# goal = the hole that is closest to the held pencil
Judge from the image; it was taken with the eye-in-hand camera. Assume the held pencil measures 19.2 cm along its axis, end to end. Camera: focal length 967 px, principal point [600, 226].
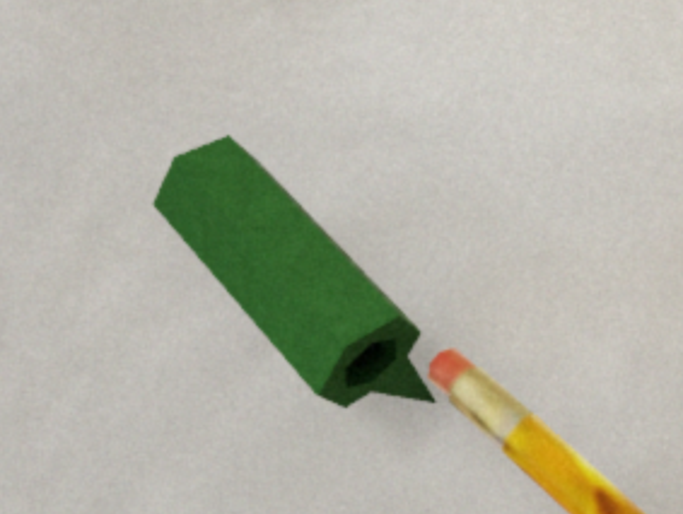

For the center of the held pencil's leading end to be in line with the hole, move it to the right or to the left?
left
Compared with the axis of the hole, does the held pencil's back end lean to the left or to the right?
right
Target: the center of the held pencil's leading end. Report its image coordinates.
[437, 359]
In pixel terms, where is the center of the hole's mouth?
[371, 363]
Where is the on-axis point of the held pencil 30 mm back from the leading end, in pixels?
[567, 477]
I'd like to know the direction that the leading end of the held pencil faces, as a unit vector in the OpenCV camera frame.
[-0.74, -0.59, 0.32]
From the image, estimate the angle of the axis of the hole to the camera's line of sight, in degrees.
63°
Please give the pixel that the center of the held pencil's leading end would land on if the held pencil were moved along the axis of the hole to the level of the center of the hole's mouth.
[408, 328]
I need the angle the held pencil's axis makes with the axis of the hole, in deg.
5°
